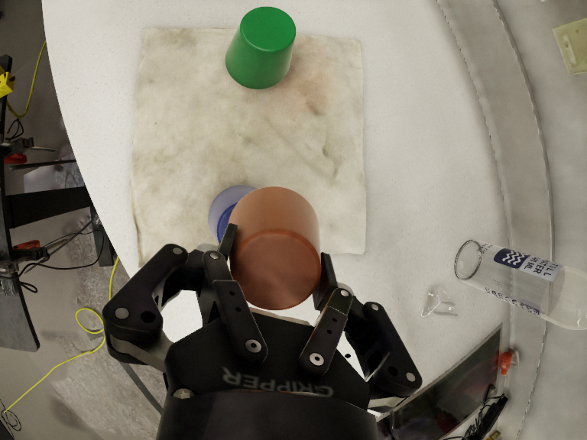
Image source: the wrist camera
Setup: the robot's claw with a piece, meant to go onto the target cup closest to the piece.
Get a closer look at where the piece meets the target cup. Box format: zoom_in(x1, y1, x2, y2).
zoom_in(170, 120, 380, 330)
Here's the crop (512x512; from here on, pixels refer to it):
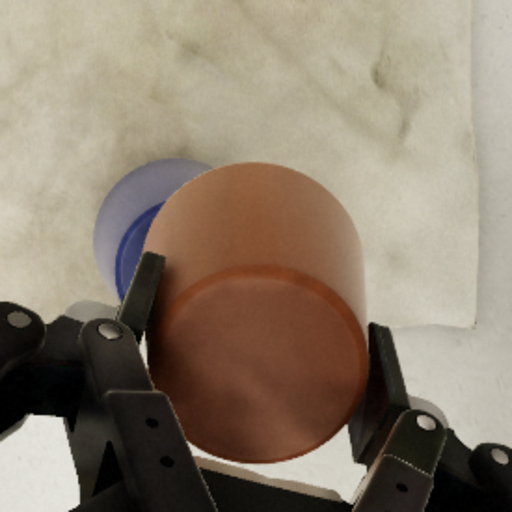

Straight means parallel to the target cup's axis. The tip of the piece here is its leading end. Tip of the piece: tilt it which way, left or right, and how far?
9° to the left

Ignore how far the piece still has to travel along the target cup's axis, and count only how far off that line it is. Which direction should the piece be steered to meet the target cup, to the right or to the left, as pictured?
It should be steered to the left.

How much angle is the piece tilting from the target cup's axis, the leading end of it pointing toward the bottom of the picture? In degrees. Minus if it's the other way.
-6

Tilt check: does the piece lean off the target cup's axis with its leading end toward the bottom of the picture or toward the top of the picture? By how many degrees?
Up, 6 degrees

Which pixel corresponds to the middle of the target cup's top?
[189, 272]

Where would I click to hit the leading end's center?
[252, 271]

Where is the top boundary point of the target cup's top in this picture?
[187, 198]

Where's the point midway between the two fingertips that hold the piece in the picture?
[259, 311]

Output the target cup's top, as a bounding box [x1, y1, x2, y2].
[116, 199, 260, 343]

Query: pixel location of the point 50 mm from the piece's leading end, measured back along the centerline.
[255, 325]

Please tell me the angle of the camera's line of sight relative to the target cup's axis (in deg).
12 degrees

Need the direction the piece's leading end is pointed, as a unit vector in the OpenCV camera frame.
[-0.09, -0.26, 0.96]

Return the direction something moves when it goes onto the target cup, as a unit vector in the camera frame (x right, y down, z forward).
[-0.24, -0.15, 0.96]

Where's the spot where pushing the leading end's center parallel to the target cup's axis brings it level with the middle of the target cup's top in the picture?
[248, 267]

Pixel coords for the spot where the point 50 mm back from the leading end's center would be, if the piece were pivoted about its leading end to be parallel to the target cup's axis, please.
[283, 304]

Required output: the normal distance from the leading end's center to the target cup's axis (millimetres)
22 mm
